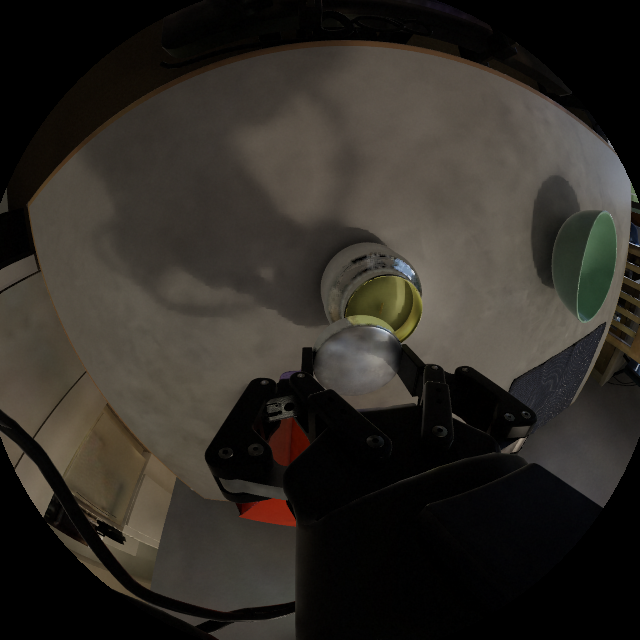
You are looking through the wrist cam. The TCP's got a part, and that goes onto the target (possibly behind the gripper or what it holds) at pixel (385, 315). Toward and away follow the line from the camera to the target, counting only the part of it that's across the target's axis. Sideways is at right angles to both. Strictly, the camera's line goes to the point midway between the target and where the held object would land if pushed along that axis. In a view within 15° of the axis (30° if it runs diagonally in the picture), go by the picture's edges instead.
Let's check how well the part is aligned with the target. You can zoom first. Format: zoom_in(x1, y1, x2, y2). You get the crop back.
zoom_in(260, 240, 470, 450)
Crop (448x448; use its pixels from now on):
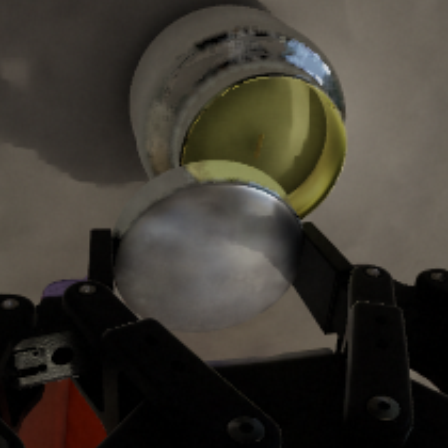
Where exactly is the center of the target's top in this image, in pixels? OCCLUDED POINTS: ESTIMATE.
(267, 160)
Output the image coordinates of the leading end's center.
(205, 242)
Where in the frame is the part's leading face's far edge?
(236, 300)
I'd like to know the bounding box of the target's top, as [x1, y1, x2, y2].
[179, 75, 346, 235]
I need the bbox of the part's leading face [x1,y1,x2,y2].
[111, 159, 293, 309]
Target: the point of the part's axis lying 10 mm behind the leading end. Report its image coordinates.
(210, 261)
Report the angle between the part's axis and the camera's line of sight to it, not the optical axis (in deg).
39°
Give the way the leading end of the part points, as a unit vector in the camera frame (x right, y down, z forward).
[-0.05, -0.48, 0.88]
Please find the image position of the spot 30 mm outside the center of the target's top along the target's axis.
(299, 208)
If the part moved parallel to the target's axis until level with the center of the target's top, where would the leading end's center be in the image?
(204, 240)
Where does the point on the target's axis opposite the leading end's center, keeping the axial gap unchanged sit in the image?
(268, 162)
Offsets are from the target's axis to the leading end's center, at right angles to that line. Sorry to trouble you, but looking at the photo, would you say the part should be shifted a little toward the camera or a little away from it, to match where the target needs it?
toward
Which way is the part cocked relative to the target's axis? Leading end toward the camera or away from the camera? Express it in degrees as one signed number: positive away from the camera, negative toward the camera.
-1
